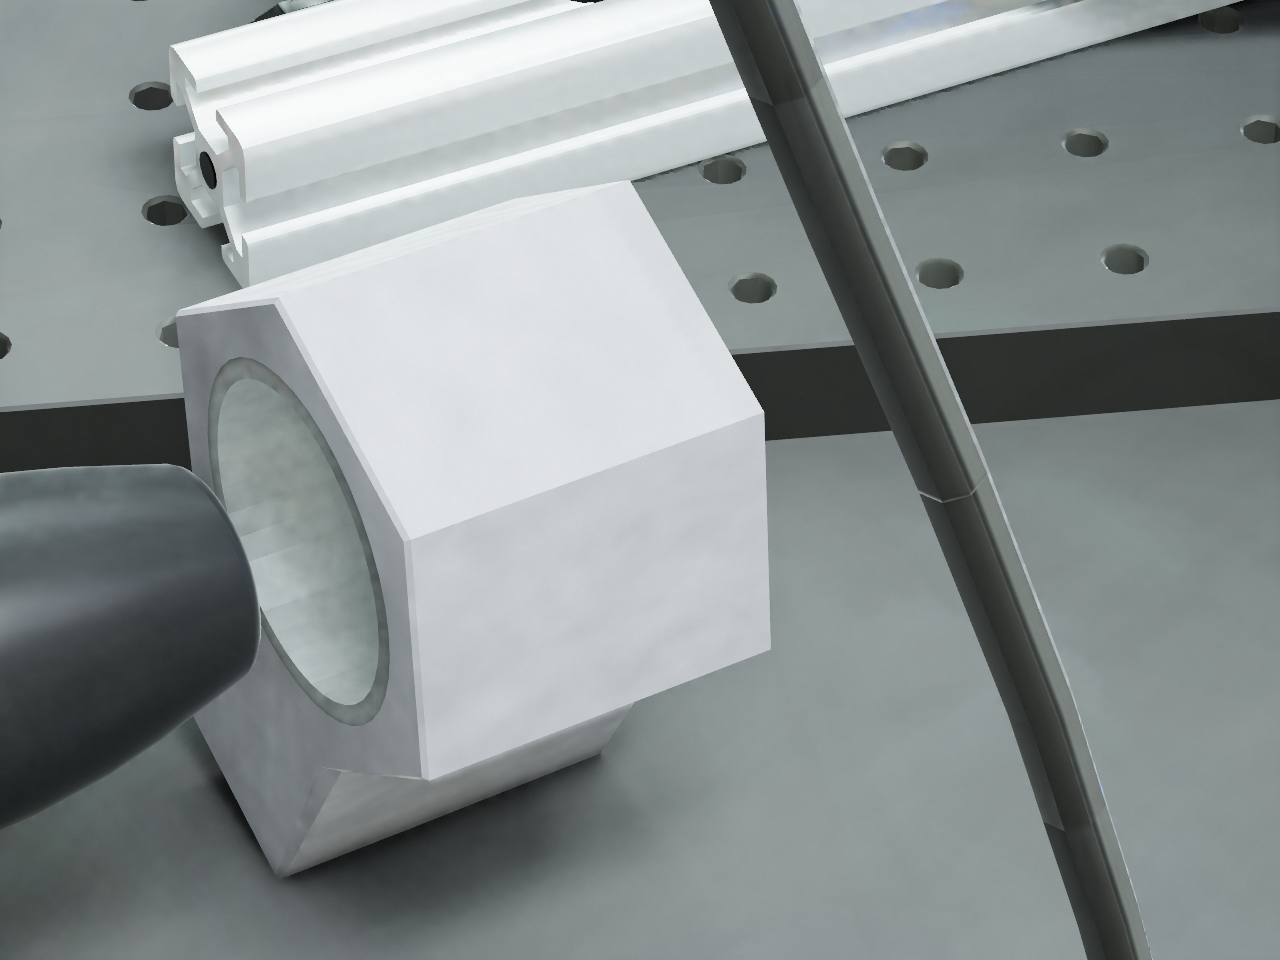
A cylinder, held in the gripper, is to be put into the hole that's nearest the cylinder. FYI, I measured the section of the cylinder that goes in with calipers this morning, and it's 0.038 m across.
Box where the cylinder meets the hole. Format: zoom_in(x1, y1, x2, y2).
zoom_in(0, 280, 590, 870)
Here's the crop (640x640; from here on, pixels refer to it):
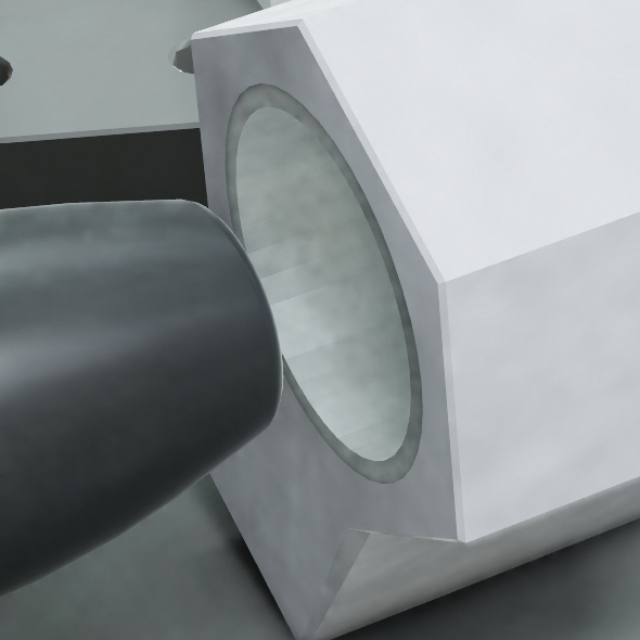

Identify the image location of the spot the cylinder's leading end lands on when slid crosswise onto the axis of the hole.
[234, 315]

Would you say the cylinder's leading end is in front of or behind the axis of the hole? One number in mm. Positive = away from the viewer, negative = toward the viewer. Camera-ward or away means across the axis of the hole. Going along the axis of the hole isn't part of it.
0.0

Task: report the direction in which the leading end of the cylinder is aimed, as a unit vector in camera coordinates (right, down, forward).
[0.85, -0.31, 0.43]

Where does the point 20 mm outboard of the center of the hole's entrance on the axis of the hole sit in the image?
[147, 347]

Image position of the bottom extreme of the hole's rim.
[384, 461]

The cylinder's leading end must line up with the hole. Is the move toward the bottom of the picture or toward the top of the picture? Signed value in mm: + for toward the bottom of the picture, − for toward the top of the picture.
+0.4

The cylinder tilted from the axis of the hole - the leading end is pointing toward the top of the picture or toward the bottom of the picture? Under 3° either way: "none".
none

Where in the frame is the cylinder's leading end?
[232, 312]

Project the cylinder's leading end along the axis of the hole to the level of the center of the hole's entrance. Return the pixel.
[320, 280]

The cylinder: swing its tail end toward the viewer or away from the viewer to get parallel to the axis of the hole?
away

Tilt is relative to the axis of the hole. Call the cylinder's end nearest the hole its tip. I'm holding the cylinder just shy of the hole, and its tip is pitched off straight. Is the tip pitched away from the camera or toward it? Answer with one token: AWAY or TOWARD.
AWAY

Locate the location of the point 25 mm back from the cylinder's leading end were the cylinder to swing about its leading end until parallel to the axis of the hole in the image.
[11, 391]

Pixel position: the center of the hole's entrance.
[321, 284]

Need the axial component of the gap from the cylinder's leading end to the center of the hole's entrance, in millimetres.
10.1 mm
